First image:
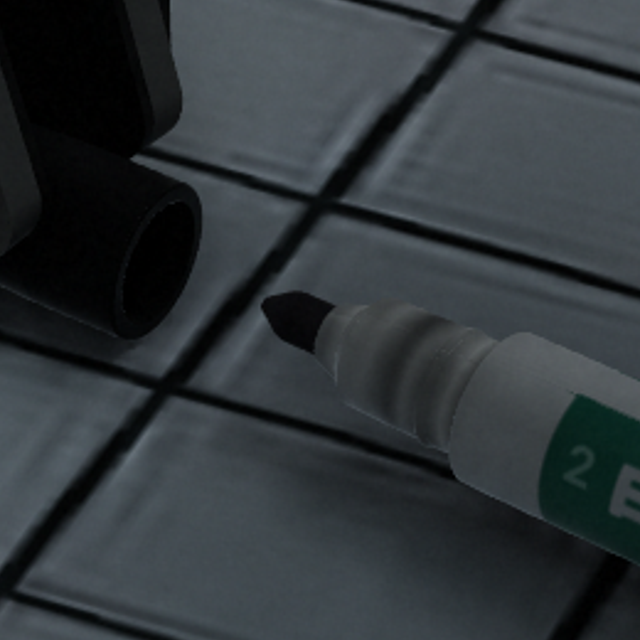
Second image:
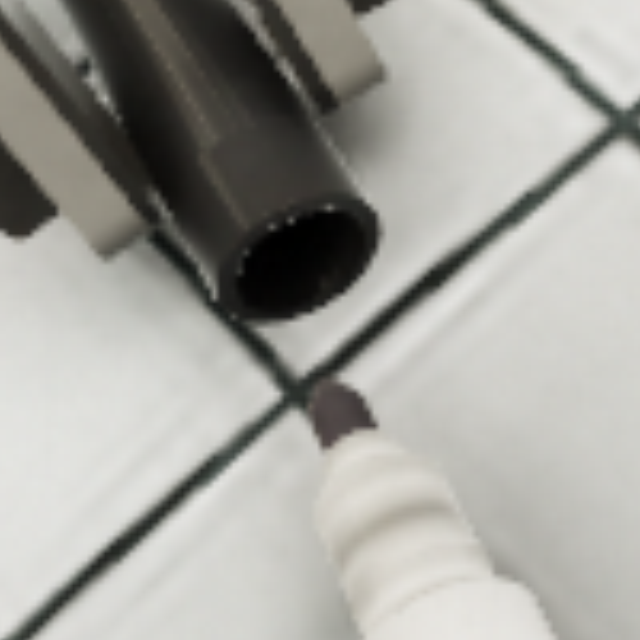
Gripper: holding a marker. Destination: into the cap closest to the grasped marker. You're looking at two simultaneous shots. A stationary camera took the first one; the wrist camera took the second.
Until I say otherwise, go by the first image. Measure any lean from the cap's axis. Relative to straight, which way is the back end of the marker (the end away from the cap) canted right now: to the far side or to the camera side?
Camera side
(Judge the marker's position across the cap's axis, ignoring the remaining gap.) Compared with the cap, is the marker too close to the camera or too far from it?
Too close
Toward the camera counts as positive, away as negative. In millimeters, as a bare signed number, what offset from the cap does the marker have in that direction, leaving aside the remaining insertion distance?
4
